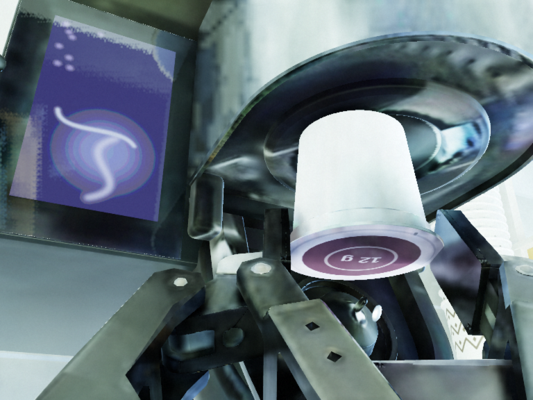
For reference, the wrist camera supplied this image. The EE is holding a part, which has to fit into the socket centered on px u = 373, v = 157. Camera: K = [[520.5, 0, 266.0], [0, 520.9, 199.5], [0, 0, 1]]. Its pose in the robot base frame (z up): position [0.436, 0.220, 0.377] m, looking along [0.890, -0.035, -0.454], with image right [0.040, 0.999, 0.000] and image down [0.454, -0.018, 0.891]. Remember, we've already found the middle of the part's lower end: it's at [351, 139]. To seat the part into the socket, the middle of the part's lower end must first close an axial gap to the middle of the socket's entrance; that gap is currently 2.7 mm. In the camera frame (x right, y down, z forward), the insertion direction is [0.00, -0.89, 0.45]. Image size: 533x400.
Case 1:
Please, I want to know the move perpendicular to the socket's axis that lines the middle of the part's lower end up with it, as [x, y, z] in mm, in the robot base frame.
[17.6, 10.7, 0.0]

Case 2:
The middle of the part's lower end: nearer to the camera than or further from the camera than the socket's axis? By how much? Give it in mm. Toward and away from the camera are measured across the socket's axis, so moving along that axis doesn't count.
nearer, 19.2 mm

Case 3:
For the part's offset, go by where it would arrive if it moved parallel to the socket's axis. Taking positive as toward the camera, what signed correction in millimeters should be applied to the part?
-19.2 mm

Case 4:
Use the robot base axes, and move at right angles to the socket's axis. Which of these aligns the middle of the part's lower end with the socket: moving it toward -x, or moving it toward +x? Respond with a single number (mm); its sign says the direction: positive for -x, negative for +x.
-17.6

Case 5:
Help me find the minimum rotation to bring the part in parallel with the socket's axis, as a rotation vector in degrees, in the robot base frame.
[0, -1, 0]

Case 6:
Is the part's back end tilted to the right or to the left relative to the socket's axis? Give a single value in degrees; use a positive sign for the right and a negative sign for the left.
0

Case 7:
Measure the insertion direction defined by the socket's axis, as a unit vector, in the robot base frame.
[0.00, 0.00, -1.00]

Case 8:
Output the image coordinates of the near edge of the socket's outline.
[370, 116]

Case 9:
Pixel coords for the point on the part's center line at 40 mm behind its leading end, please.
[360, 244]

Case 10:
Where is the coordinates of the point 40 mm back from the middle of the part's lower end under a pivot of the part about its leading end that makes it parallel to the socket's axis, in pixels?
[360, 244]
